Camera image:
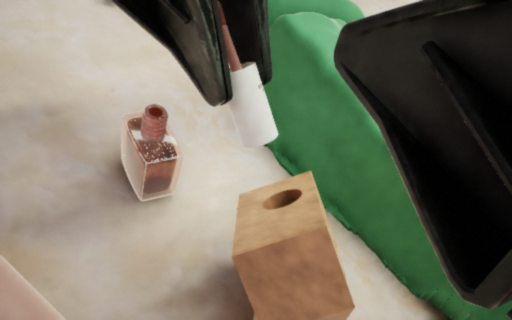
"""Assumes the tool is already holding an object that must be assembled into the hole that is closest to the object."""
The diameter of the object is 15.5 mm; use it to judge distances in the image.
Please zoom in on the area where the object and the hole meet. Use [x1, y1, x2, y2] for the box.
[160, 0, 420, 260]
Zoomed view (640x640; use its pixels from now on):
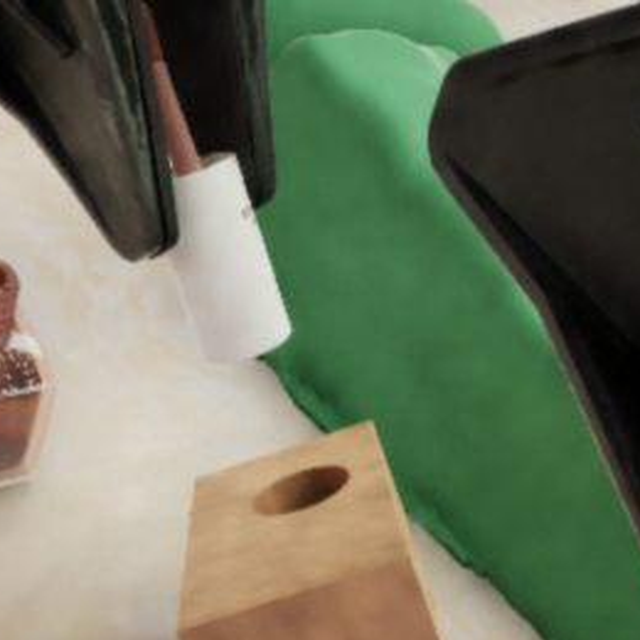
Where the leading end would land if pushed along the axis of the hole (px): [297, 480]
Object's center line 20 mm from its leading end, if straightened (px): [205, 234]
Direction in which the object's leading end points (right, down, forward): [0.31, 0.90, 0.31]

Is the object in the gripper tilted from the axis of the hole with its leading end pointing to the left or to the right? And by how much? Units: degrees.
2° left
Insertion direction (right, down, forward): [0.34, 0.90, 0.27]
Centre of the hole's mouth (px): [299, 490]
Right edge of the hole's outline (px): [349, 472]

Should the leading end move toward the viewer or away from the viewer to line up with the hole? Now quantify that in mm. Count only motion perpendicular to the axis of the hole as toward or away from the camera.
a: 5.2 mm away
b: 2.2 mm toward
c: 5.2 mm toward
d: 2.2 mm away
c
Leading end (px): [248, 347]
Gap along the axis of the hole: 24.8 mm

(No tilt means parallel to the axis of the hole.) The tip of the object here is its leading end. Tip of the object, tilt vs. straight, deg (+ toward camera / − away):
-3°

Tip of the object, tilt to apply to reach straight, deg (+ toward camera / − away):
3°
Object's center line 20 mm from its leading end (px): [209, 234]
